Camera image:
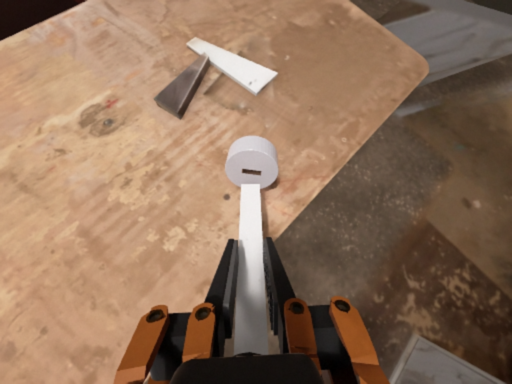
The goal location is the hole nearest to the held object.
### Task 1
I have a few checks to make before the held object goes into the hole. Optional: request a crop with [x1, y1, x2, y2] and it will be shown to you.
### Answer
[200, 130, 320, 250]
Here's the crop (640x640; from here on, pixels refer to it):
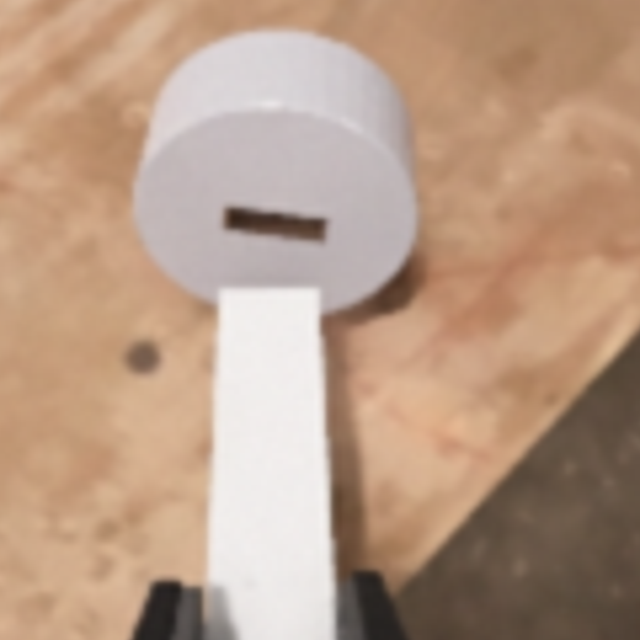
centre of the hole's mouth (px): (275, 224)
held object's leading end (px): (269, 298)
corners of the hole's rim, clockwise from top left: (229, 207), (323, 220), (319, 241), (227, 229)
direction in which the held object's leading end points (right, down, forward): [-0.02, -0.75, 0.66]
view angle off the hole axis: 43°
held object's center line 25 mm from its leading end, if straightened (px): (261, 390)
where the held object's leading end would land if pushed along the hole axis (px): (276, 222)
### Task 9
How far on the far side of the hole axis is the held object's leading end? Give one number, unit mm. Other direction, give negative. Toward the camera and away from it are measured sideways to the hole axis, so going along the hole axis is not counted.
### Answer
-0.7
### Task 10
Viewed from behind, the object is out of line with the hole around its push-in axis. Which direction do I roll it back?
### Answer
Clockwise
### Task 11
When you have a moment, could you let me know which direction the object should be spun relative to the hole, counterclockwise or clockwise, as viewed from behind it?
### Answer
Clockwise
